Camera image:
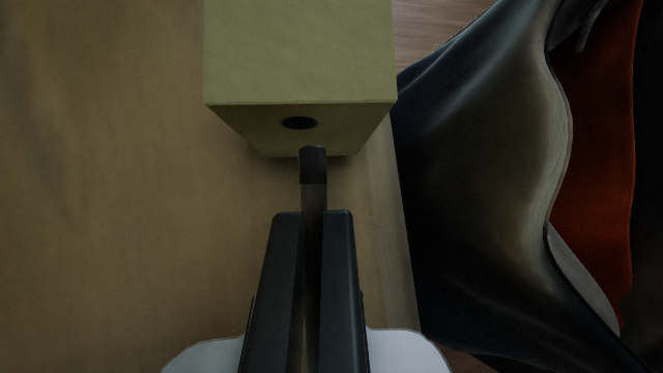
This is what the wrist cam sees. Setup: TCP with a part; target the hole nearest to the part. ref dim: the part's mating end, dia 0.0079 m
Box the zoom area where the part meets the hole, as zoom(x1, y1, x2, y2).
zoom(230, 80, 430, 280)
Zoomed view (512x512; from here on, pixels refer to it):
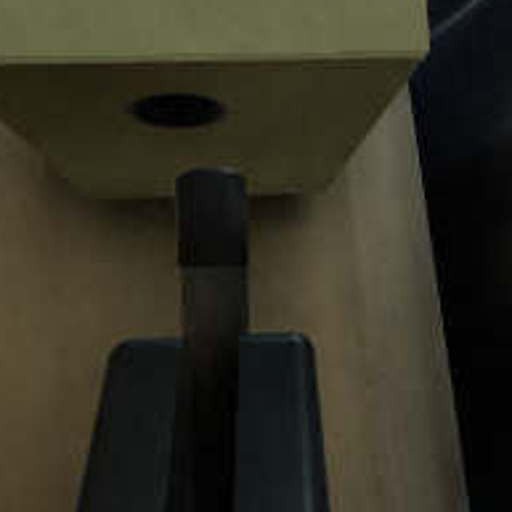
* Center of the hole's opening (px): (178, 112)
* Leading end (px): (210, 170)
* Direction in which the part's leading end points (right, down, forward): [-0.03, -1.00, -0.05]
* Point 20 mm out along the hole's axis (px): (183, 277)
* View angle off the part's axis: 83°
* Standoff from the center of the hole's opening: 9.0 mm
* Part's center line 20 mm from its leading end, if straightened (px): (216, 355)
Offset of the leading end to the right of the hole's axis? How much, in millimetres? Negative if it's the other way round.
3.5
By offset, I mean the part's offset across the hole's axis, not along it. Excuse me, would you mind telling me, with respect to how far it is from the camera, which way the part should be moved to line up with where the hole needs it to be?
Farther from the camera
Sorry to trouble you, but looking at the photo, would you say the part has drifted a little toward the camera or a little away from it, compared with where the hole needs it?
toward
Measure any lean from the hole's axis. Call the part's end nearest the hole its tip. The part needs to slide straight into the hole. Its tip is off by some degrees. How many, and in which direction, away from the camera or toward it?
8 degrees, toward the camera.
